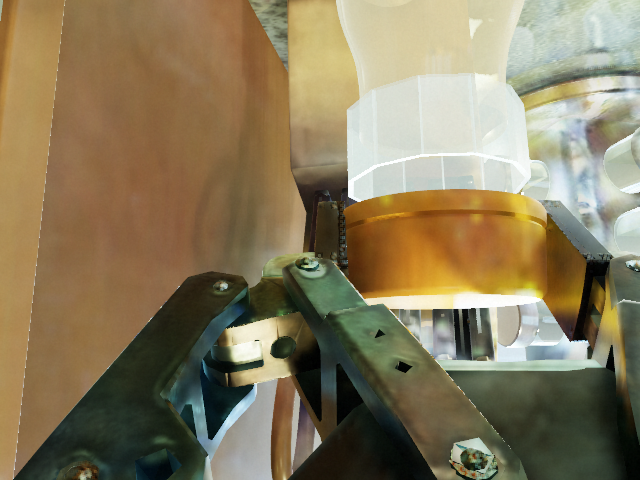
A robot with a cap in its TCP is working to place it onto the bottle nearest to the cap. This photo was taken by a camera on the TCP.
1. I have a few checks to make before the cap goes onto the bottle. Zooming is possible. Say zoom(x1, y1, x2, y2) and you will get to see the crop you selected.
zoom(280, 30, 590, 340)
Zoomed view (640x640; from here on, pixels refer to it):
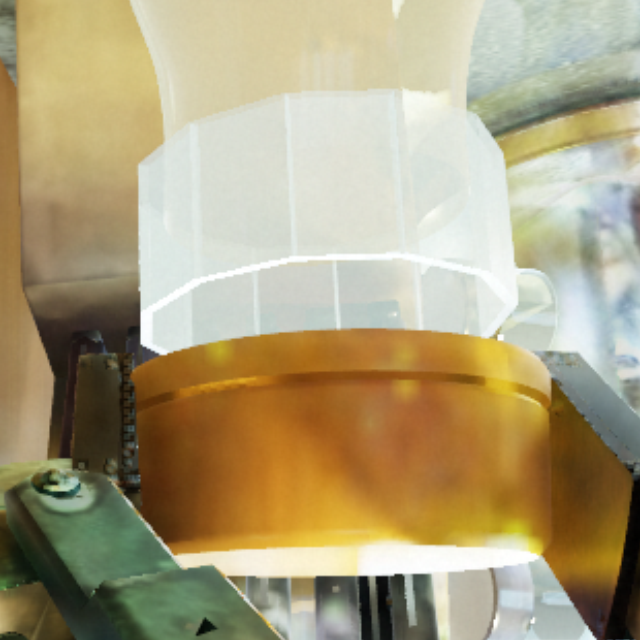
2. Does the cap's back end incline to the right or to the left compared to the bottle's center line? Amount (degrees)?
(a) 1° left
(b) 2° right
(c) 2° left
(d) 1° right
c
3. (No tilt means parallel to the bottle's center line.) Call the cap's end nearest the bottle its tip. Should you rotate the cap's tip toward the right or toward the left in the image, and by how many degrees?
Toward the left, 2°
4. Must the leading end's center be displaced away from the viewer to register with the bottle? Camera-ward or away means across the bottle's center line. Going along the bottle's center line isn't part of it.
No
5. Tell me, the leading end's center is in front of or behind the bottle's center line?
Behind
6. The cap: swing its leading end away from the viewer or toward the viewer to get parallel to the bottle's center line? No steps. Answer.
Away
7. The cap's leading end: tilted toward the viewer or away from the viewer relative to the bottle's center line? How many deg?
Toward, 3°
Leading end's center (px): [327, 381]
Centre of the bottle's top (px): [321, 326]
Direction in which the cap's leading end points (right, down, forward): [0.01, -0.98, 0.19]
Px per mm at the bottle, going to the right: 7.9
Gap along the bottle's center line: 6.6 mm
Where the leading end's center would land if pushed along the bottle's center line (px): [324, 333]
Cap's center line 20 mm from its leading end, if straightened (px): [337, 533]
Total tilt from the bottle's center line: 4°
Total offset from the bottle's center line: 3.3 mm
